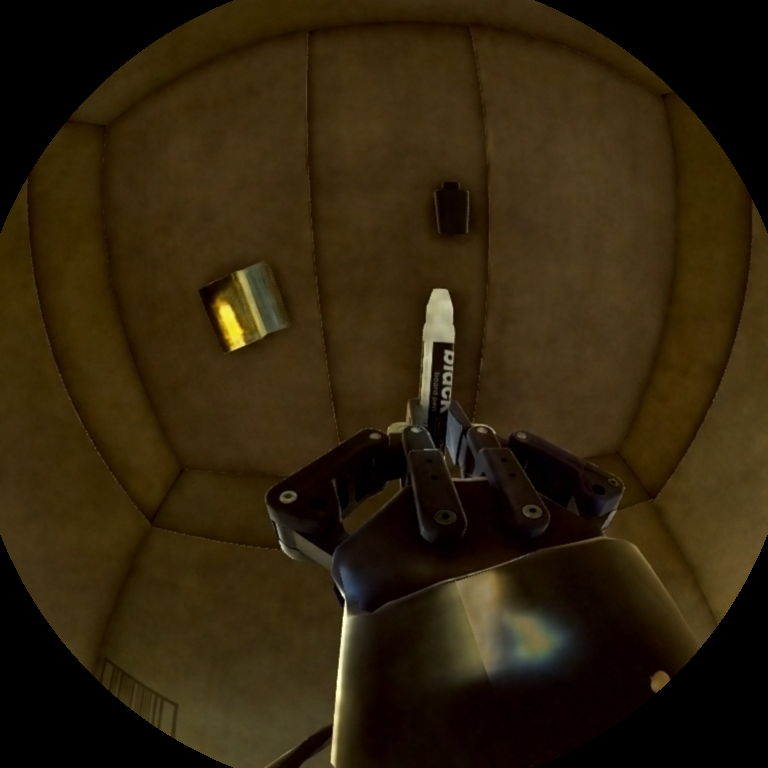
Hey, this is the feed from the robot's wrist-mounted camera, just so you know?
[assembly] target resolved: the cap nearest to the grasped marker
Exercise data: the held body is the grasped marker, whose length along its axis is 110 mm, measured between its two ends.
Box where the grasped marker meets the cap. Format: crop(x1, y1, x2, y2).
crop(350, 220, 570, 440)
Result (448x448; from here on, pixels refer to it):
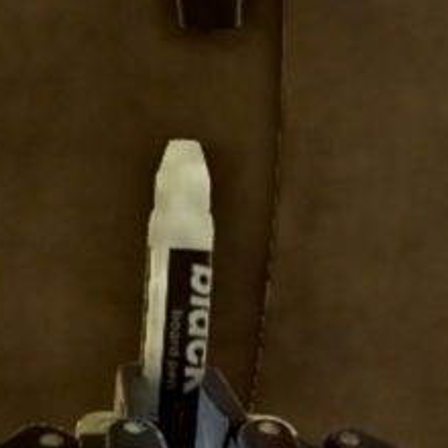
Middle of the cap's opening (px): [209, 25]
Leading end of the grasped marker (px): [184, 142]
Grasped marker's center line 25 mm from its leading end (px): [180, 235]
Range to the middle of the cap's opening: 15.8 cm
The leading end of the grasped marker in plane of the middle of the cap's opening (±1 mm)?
No
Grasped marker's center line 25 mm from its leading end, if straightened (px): [183, 230]
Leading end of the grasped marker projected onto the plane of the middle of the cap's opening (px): [182, 25]
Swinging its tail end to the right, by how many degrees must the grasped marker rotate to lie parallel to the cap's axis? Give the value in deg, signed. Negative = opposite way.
1
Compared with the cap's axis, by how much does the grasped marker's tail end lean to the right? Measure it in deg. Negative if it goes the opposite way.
-1
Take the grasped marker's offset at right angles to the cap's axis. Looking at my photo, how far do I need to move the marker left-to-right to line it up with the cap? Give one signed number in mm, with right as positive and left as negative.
+7.1 mm
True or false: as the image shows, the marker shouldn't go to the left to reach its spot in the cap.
True
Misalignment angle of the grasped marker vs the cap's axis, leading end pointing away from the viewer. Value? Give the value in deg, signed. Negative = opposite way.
21
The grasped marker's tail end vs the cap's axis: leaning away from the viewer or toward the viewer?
Toward
